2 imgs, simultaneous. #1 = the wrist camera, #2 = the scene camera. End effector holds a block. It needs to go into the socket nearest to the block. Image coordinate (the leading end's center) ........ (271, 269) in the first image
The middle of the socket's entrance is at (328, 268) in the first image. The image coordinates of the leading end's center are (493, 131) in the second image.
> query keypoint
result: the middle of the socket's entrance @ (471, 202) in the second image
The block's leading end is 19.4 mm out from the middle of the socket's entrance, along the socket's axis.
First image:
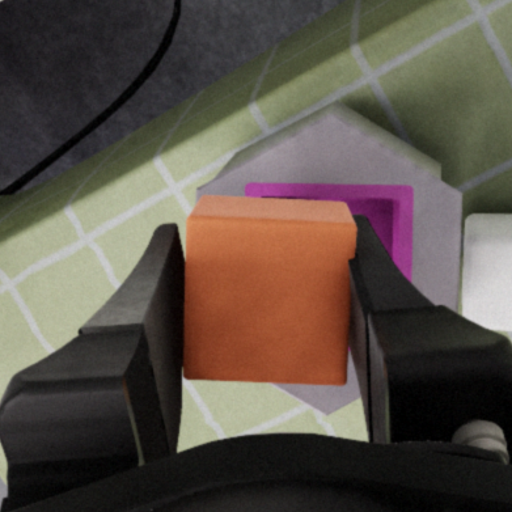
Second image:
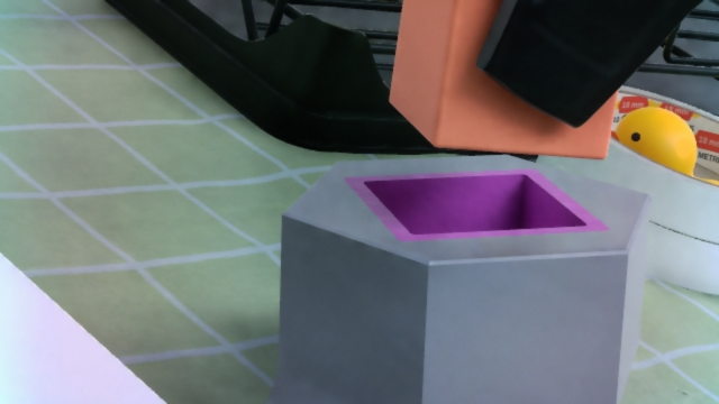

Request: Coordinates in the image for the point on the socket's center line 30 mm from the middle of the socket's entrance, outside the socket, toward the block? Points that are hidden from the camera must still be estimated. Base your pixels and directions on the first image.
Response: (334, 280)

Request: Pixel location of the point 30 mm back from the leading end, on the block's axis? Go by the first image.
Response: (269, 297)

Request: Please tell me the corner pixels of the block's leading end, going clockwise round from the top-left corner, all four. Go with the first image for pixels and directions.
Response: (200, 193), (347, 201), (339, 341), (197, 335)

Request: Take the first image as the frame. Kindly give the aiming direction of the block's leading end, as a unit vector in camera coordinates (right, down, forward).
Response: [-0.04, -0.23, 0.97]

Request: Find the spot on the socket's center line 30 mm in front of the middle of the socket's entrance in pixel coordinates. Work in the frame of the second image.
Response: (479, 62)

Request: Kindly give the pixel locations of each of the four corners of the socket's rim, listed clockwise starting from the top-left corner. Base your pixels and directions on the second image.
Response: (361, 181), (525, 173), (589, 225), (411, 235)

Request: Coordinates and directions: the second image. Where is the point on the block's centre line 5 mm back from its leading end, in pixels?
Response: (497, 107)

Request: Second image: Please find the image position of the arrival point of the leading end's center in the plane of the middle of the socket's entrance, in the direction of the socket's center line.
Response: (488, 224)

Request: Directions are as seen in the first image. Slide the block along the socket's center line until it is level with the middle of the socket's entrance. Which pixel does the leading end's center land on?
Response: (272, 261)

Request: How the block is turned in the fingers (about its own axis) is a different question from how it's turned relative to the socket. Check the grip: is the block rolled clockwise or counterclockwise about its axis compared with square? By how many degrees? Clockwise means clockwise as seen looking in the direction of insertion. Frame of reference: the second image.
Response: Clockwise, 7°

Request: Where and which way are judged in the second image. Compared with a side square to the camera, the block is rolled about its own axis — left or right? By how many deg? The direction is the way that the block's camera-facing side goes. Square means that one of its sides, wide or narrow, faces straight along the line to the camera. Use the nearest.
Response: Right, 20°

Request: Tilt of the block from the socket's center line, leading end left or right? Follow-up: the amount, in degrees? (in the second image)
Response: Left, 6°

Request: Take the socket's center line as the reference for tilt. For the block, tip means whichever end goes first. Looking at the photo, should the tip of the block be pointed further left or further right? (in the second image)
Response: It should be pointed further right.

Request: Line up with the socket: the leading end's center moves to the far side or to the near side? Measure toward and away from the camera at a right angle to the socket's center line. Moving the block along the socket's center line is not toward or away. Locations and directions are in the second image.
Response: Far side

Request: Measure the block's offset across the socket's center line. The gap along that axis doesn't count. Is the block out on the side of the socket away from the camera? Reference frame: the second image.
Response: No

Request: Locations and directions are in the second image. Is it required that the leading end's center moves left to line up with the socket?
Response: Yes

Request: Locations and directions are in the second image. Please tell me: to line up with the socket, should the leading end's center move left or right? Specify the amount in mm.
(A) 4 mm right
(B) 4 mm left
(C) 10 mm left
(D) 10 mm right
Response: B

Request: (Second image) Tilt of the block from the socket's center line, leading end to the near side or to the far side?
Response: Near side

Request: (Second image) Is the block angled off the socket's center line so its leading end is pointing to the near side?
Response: Yes
